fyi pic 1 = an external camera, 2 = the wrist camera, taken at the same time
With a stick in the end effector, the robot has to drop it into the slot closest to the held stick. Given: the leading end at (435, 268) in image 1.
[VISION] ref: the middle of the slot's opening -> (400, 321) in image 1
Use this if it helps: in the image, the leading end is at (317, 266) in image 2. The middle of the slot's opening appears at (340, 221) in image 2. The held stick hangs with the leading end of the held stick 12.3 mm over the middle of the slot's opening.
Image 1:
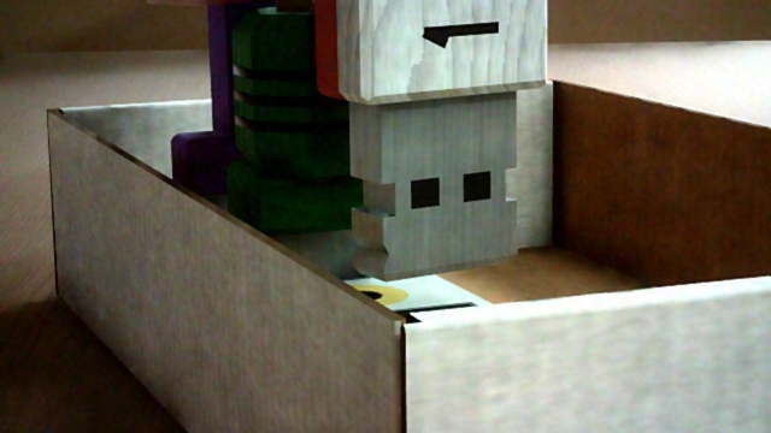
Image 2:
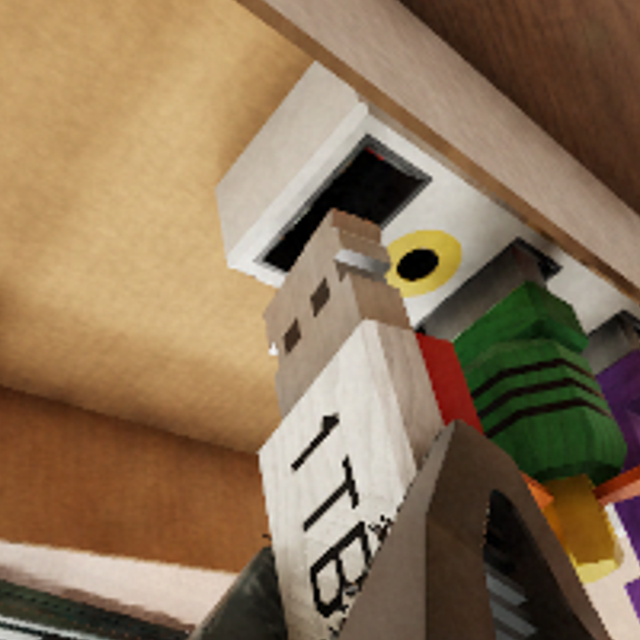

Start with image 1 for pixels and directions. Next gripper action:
Roll the stick 10° clockwise, as seen from its rear end. Move the stick 8 mm to the left and 2 mm further from the camera. Then guide it straight in.
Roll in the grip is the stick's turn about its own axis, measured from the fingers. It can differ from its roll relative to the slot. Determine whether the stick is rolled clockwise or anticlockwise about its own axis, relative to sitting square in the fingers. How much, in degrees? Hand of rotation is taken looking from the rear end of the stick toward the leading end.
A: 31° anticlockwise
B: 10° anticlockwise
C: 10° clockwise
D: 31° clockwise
B
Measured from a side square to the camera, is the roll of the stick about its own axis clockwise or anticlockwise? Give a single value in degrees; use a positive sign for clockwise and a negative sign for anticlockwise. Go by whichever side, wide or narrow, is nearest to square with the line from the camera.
-33
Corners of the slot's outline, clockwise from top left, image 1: (301, 321), (466, 304), (500, 321), (329, 340)
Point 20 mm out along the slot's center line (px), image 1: (399, 231)
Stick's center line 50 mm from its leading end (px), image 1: (432, 35)
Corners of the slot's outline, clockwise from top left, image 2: (367, 143), (423, 181), (318, 286), (262, 259)
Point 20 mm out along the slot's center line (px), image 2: (357, 281)
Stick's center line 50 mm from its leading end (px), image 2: (360, 444)
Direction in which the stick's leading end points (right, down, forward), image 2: [-0.19, -0.83, 0.52]
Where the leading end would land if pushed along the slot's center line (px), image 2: (308, 230)
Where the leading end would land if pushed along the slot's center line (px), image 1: (436, 323)
